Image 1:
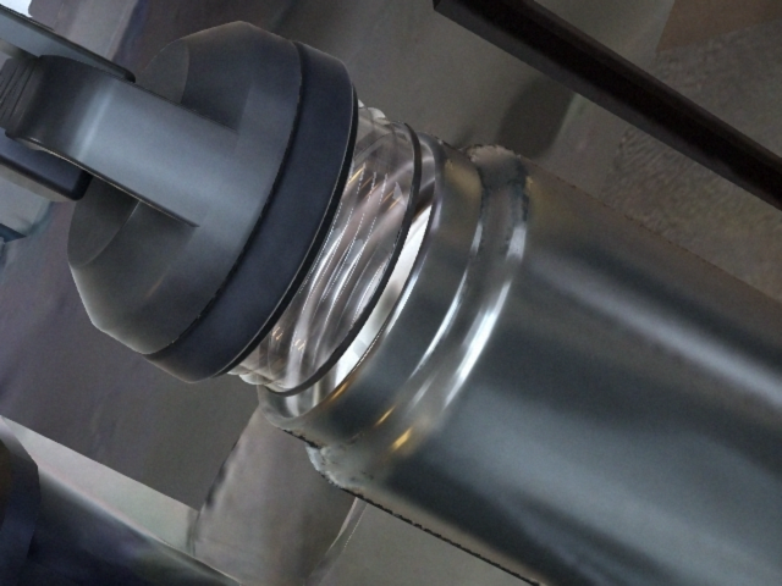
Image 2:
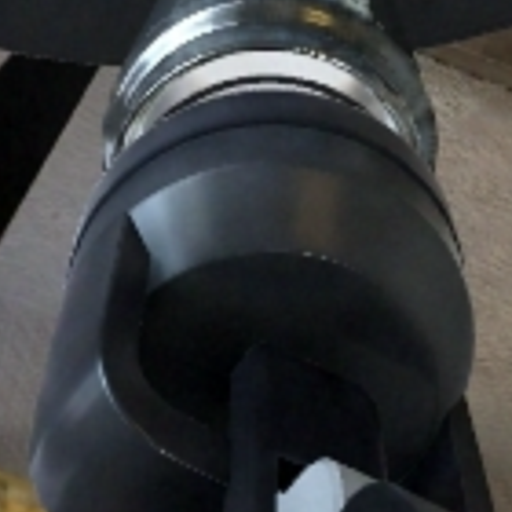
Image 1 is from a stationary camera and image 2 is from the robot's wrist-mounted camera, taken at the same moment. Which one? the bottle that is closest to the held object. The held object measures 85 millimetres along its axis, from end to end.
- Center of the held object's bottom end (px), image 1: (344, 261)
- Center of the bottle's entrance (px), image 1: (346, 276)
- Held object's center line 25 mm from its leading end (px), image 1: (248, 213)
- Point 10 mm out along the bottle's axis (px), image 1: (309, 257)
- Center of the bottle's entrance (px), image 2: (267, 192)
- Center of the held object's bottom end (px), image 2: (266, 209)
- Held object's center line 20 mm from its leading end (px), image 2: (266, 263)
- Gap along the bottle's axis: 1.5 mm
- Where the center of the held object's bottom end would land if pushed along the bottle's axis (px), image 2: (266, 205)
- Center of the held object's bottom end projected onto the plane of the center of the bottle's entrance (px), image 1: (349, 264)
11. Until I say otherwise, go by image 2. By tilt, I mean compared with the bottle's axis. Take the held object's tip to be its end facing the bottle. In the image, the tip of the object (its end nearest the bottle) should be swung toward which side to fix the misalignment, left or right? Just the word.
right
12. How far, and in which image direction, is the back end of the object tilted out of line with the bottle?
2° to the right
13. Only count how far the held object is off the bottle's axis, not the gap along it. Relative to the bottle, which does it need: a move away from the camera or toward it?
toward
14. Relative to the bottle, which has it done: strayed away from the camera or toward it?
away
